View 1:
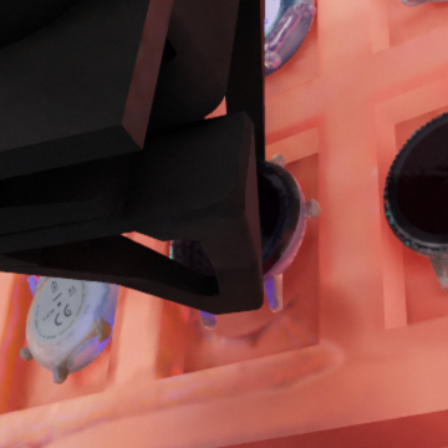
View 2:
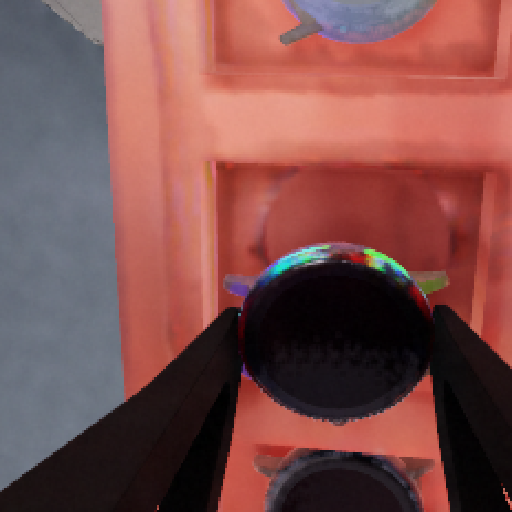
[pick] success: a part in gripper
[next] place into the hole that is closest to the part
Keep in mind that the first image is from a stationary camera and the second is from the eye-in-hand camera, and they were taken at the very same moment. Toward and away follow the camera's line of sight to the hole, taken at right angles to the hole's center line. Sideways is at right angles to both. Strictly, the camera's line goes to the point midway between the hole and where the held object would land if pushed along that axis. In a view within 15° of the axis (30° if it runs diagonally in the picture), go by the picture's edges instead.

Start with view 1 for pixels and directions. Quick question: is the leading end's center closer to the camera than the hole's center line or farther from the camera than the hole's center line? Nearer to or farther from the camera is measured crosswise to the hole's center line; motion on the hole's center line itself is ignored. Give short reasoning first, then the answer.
View 1: leading end at (251,242), hole at (238,251)
View 2: leading end at (336,314), hole at (340,280)
Let g be the gap along the axis, d the offset away from view 1's camera, and s the offset downward in view 1
s ≈ -4.1 mm
In view 1 it looks -1.6 mm out along the axis: 0.73 g + 0.68 d + 0.01 s = -1.6
In view 2 it looks 7.6 mm out along the axis: 0.44 g - 0.77 d - 0.46 s = 7.6
Solving: g = 3.1 mm, d = -5.6 mm
So: closer
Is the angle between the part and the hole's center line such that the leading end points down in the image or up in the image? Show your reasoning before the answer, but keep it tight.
Leading end at (251,242)
10 mm back along its center line: (231,225)
If it were straight, that would be at (228,227)
The difference has a component of 3.4 px up in the image
At about 3.68 px/mm, that's 3.4 / 3.68 = 0.9 mm
Its back end leans asin(0.9 / 10) = 5° that way, so its leading end points down in the image
So: down
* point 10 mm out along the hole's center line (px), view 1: (216,237)
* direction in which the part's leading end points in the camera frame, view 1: [0.52, 0.50, 0.69]
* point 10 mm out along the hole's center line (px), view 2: (336,301)
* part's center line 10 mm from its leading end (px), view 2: (335,341)
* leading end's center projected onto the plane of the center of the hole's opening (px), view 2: (337,307)
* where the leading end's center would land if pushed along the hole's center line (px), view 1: (258,246)
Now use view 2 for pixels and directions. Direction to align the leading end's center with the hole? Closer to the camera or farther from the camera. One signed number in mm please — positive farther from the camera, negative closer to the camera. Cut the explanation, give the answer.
-7.0
